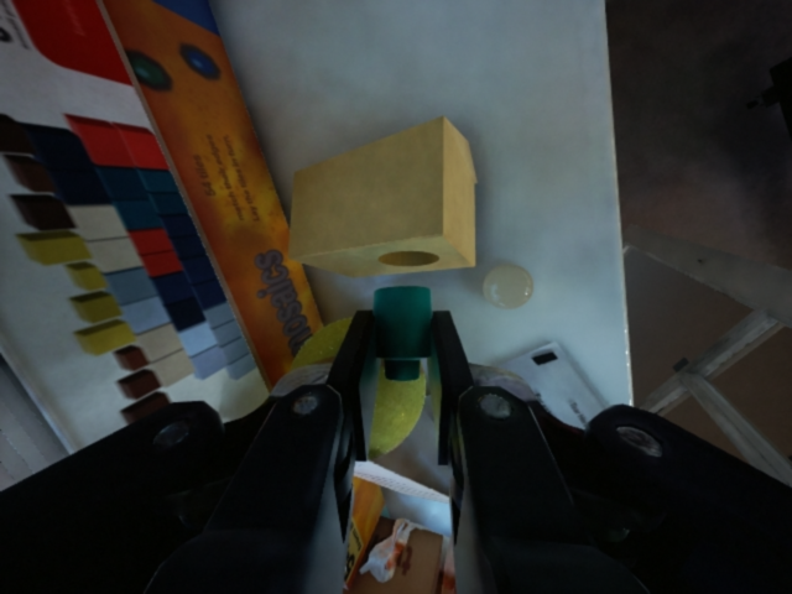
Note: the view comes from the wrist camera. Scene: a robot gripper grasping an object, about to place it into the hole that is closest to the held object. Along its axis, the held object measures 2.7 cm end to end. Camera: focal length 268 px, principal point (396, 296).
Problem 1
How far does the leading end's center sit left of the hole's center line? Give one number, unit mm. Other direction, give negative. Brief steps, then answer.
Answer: Leading end at (401, 289), hole at (408, 259)
Gap along the axis ≈ 10.3 mm
Pushed straight in, it lands at (402, 257)
Its miss has a component of 5.6 px left
Scale that way ≈ 3.09 px/mm
Offset = 5.6 / 3.09 = 1.8 mm
Final answer: 1.8
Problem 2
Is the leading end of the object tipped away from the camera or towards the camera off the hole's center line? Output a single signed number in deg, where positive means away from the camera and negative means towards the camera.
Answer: 0
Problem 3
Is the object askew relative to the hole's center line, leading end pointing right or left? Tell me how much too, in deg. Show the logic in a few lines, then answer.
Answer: Leading end at (401, 289)
20 mm back along its center line: (402, 354)
If it were straight, that would be at (400, 354)
The difference has a component of 1.4 px right
At about 3.26 px/mm, that's 1.4 / 3.26 = 0.4 mm
Its tail end leans asin(0.4 / 20) = 1° that way, so its leading end points left
Final answer: Left, 1 degree
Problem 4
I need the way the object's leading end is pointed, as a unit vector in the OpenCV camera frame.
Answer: [0.00, -0.99, 0.12]
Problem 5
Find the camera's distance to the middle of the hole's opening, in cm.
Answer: 8.9 cm
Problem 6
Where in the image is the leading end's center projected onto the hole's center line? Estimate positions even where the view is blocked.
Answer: (407, 290)
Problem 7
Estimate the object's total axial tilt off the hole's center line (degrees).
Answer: 1 degree
